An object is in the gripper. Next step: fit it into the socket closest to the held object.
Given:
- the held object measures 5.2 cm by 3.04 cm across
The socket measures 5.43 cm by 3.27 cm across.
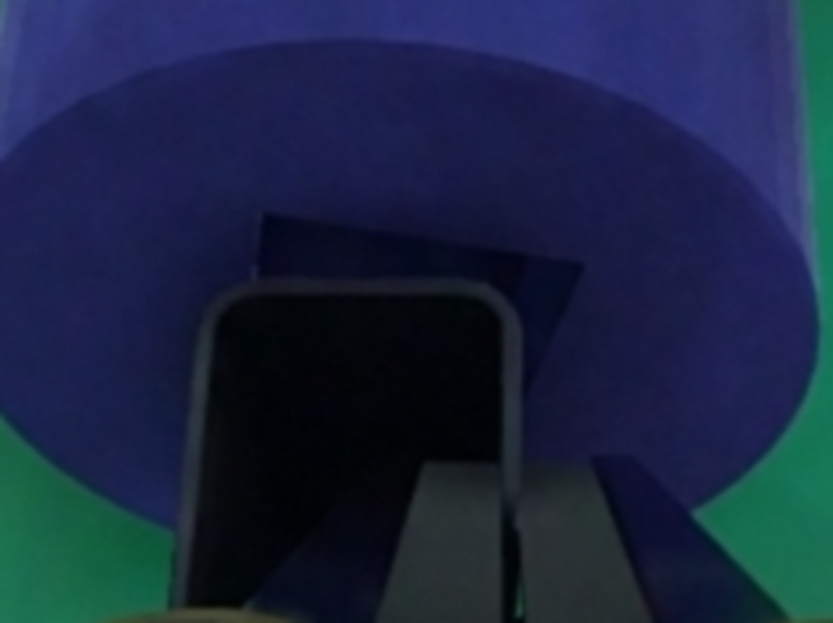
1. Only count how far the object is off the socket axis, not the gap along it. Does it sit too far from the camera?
No.

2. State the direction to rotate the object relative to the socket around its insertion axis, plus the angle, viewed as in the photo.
clockwise, 12°

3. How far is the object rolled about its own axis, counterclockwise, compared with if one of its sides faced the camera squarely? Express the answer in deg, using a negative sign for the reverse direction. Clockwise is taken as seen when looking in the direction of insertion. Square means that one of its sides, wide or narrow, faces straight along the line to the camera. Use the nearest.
6
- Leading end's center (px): x=380, y=426
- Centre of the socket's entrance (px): x=384, y=394
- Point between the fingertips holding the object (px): x=504, y=567
